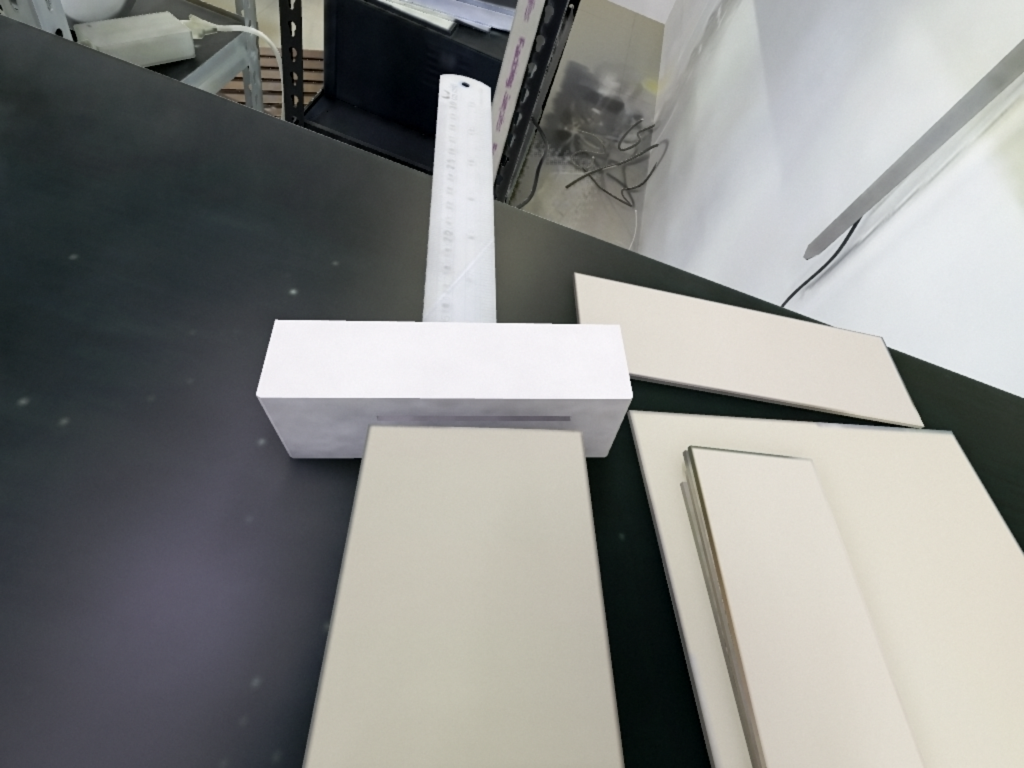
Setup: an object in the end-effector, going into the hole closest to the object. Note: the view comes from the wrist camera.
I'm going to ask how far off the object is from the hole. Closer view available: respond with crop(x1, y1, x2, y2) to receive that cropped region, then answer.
crop(250, 180, 790, 720)
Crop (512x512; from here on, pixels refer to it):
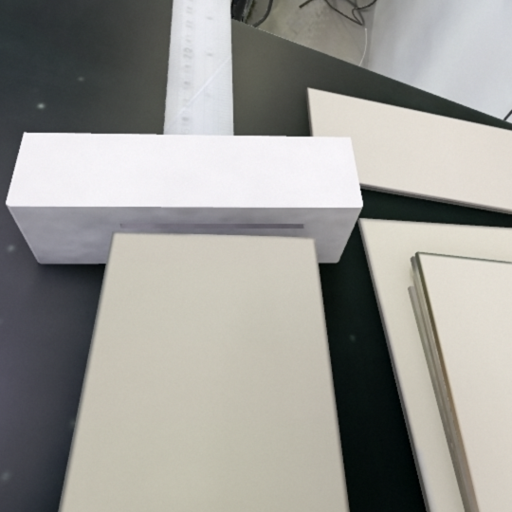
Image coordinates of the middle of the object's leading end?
[214, 236]
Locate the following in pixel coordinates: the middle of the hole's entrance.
[213, 226]
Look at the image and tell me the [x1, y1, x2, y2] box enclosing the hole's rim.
[119, 223, 305, 228]
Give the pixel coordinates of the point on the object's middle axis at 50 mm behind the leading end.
[208, 442]
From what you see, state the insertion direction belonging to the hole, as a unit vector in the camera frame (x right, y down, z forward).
[-0.04, -0.83, 0.56]
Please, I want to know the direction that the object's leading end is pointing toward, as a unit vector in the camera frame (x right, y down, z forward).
[-0.02, -0.74, 0.67]
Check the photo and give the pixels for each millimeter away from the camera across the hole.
1.8
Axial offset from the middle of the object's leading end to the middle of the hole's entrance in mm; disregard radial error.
10 mm
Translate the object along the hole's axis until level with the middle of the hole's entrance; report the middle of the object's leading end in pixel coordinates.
[214, 203]
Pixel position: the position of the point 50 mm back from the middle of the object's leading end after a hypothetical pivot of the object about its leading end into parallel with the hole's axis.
[215, 451]
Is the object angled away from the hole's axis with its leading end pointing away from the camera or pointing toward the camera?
away
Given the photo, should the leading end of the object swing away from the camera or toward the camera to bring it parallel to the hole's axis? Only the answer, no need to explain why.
toward
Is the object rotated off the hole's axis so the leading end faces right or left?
right
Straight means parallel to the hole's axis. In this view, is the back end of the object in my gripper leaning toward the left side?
Yes
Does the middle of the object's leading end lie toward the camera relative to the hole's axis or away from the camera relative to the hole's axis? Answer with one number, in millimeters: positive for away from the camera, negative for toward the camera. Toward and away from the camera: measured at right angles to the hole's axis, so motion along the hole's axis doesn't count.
-12
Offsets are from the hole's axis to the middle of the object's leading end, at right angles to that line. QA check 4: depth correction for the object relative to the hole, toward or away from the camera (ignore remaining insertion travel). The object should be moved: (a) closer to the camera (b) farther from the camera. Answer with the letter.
b
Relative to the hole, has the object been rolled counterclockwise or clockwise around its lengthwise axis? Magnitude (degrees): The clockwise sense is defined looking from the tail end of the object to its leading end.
clockwise, 1°
